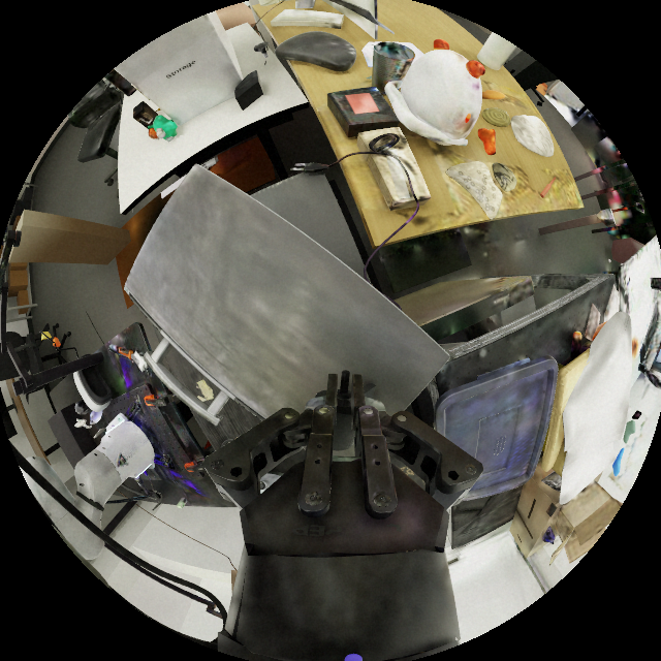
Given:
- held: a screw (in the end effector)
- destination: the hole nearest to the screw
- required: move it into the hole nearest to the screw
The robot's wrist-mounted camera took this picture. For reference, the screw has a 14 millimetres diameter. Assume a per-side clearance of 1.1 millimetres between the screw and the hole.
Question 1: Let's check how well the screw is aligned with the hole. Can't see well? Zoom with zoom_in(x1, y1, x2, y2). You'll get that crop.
zoom_in(280, 320, 390, 430)
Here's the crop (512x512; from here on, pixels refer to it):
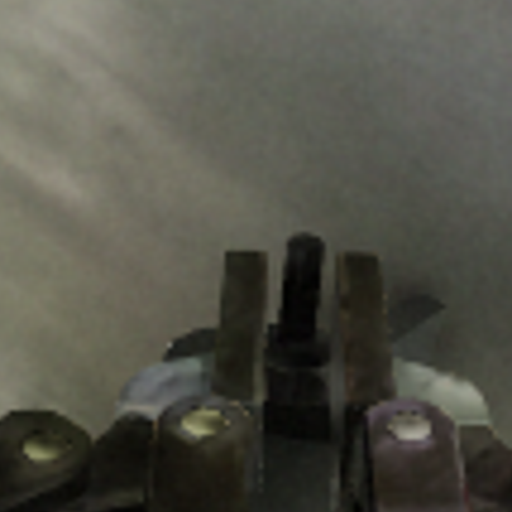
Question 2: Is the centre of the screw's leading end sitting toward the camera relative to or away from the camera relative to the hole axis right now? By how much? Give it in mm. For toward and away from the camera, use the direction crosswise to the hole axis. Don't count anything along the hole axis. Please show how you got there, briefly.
Leading end at (292, 364), hole at (282, 379)
Gap along the axis ≈ 8.1 mm
Pushed straight in, it lands at (280, 408)
Its miss has a component of 28.1 px toward the camera
Scale that way ≈ 2.61 px/mm
Offset = 28.1 / 2.61 = 10.8 mm
Final answer: Toward, 10.8 mm
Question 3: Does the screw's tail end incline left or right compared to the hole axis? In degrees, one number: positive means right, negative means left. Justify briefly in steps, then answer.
Leading end at (292, 364)
20 mm back along its center line: (304, 248)
If it were straight, that would be at (324, 250)
The difference has a component of 19.6 px left
At about 6.46 px/mm, that's 19.6 / 6.46 = 3.0 mm
Its tail end leans asin(3.0 / 20) = 9° that way, so its leading end points right
Final answer: -9
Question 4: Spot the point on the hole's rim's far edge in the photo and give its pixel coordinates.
(287, 361)
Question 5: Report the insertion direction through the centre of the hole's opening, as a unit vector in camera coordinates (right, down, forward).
[-0.23, 0.96, 0.16]
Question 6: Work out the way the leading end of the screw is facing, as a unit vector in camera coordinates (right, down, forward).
[-0.08, 0.98, 0.17]
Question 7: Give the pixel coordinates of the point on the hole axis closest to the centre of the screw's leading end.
(293, 338)
